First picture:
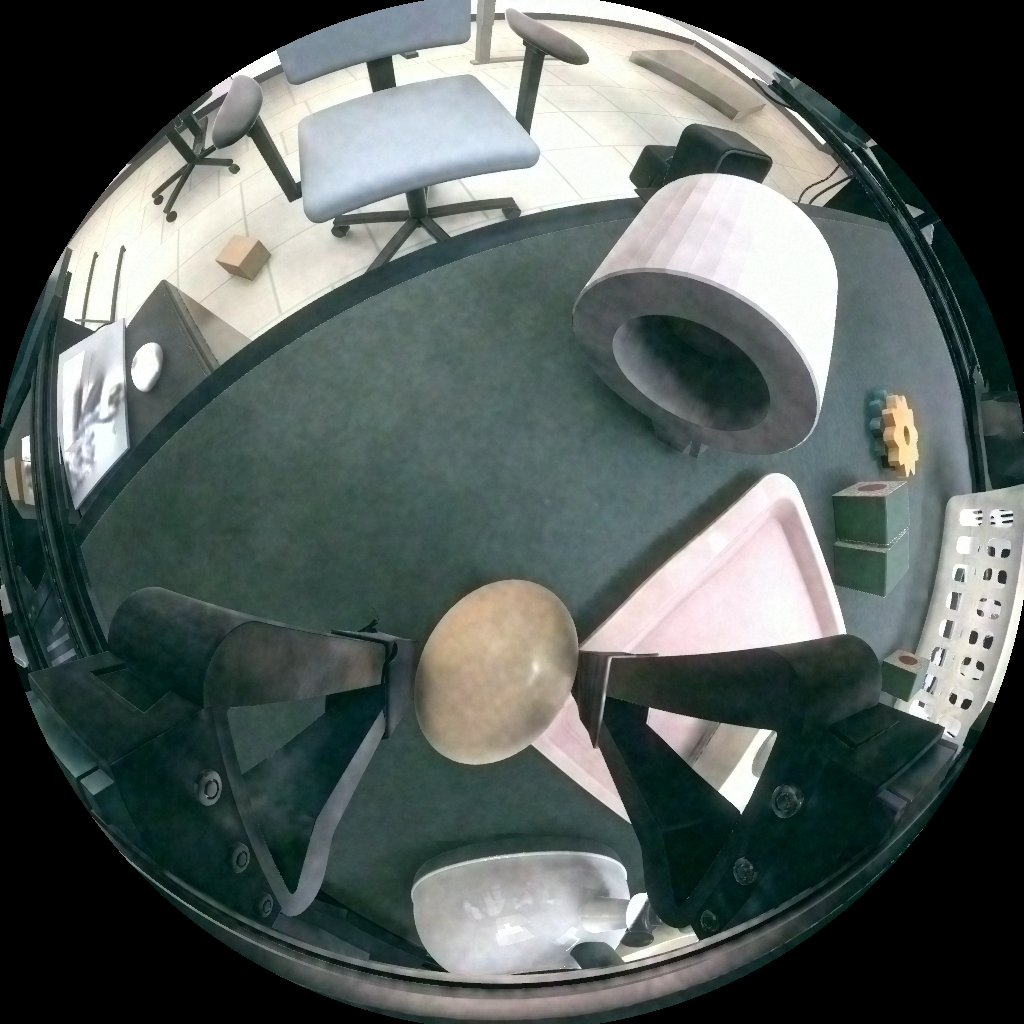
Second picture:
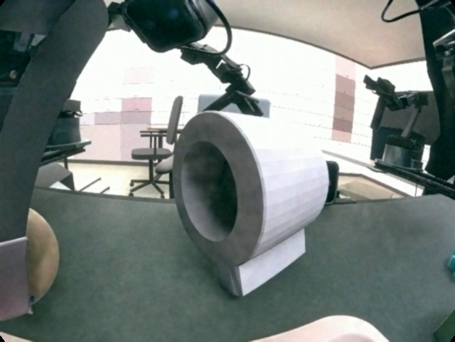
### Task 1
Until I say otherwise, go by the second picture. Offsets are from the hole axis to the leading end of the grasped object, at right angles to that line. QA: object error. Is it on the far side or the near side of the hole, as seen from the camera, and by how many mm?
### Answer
Far side, 8 mm

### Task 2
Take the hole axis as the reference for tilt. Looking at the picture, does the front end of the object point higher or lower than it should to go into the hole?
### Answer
higher

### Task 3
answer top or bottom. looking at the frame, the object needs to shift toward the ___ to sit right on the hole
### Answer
top

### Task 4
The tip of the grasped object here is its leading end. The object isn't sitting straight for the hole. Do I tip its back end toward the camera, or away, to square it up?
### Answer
Away
